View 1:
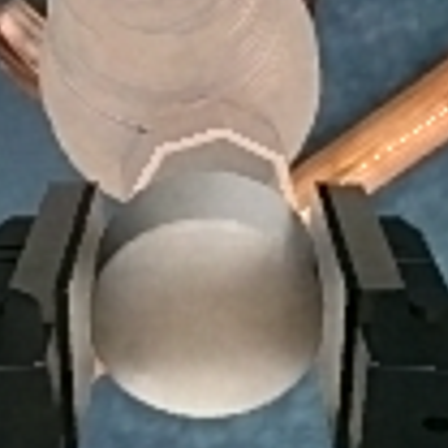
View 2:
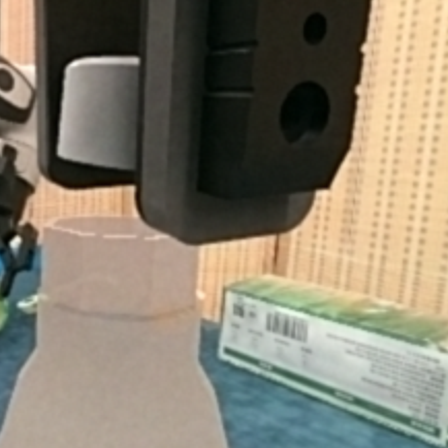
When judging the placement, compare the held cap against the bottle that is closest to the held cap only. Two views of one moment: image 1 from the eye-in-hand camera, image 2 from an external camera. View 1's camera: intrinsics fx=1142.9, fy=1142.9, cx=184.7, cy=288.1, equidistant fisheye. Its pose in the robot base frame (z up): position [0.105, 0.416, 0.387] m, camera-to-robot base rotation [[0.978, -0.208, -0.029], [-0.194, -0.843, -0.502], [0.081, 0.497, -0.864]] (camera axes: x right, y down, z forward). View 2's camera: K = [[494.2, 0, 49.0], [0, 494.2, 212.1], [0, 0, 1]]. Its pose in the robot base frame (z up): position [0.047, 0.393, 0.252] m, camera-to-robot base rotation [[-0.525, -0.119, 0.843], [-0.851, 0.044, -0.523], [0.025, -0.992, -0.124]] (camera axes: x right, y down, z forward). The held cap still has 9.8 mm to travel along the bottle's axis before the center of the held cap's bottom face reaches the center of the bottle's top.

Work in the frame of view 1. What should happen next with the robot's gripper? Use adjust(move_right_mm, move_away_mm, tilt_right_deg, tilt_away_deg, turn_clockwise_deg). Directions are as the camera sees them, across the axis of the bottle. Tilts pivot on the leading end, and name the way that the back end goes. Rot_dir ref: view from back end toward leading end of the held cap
adjust(2.8, -4.2, 6, -1, 0)
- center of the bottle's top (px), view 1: (213, 208)
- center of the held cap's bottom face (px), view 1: (206, 270)
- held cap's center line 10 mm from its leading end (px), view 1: (206, 310)
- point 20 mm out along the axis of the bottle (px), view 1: (229, 276)
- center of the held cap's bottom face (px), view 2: (154, 163)
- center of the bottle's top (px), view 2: (119, 224)
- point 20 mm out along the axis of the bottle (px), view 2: (125, 96)
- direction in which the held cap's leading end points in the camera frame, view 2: [-0.09, 0.98, 0.20]
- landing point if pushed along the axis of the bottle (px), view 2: (151, 225)
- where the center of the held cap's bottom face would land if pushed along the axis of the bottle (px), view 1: (199, 237)
